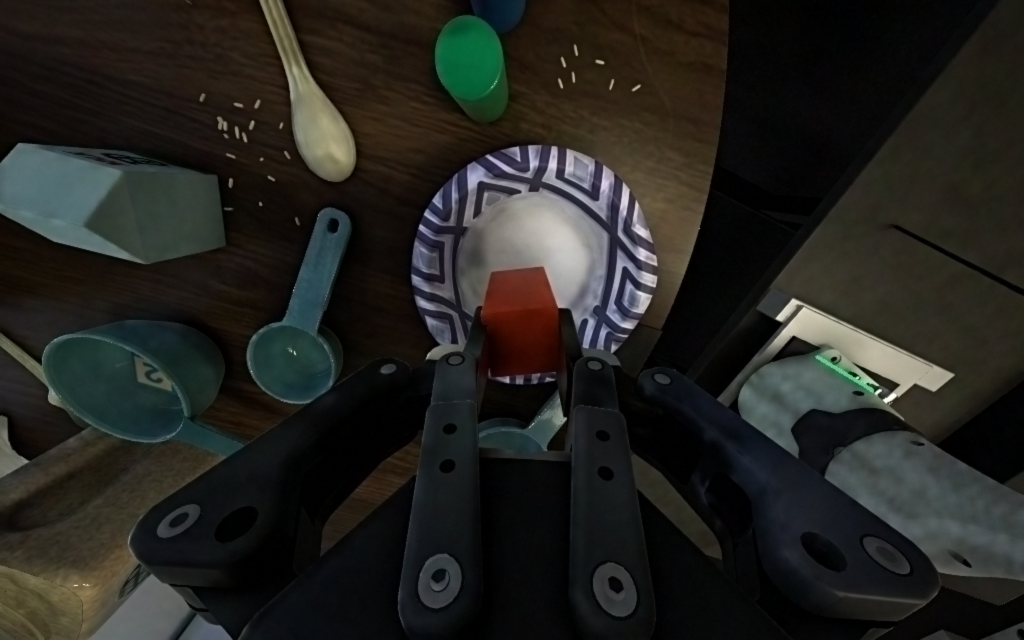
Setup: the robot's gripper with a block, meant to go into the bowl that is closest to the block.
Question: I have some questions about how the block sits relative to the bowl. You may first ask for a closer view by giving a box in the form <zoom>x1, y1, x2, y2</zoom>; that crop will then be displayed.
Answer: <zoom>280, 60, 740, 520</zoom>
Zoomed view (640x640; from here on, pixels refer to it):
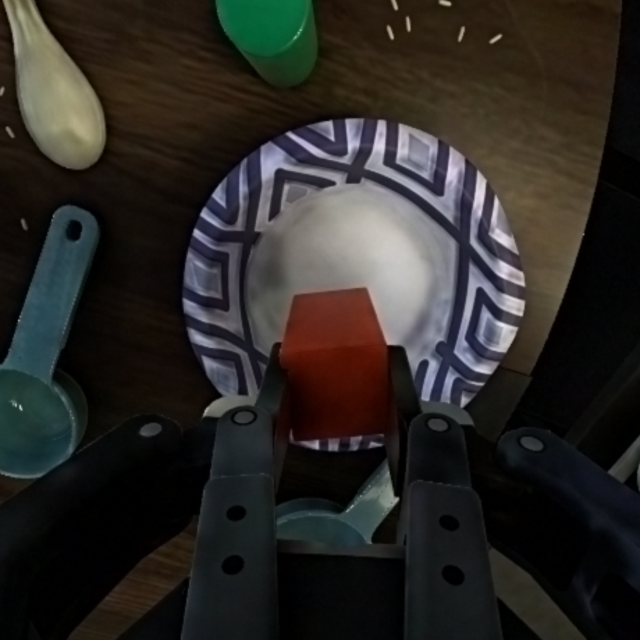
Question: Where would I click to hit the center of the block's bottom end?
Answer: [333, 325]
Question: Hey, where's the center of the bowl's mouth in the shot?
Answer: [349, 310]
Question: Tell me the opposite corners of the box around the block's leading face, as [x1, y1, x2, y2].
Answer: [292, 286, 372, 362]
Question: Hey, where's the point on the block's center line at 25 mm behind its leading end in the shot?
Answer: [335, 349]
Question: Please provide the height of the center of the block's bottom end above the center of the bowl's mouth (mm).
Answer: 19.9 mm
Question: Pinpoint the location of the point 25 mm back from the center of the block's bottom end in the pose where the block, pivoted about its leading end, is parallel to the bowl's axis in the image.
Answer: [333, 349]
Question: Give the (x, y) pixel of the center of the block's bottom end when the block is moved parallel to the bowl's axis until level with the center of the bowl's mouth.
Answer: [334, 310]
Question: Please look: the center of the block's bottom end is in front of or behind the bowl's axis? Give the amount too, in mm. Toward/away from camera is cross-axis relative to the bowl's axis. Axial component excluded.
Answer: in front, 0.4 mm
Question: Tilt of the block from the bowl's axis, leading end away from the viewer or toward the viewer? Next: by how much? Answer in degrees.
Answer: 0°
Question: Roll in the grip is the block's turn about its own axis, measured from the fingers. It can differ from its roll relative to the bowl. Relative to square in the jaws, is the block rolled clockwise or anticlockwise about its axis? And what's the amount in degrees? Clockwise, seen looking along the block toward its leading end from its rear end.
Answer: anticlockwise, 8°
